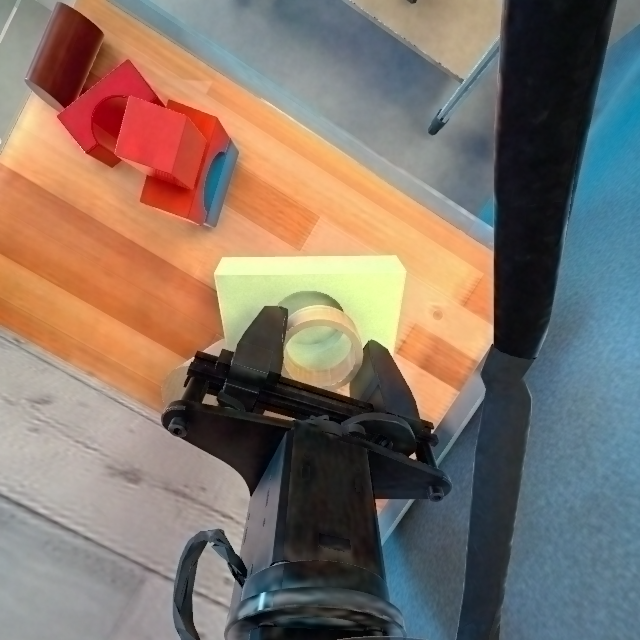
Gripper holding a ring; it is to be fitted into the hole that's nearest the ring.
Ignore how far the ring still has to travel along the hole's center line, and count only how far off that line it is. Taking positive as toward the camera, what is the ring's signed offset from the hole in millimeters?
+2 mm

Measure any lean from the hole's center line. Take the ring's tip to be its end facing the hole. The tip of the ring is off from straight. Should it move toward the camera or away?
toward

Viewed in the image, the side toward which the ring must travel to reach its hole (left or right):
Left

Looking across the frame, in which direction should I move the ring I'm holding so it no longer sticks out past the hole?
To the left.
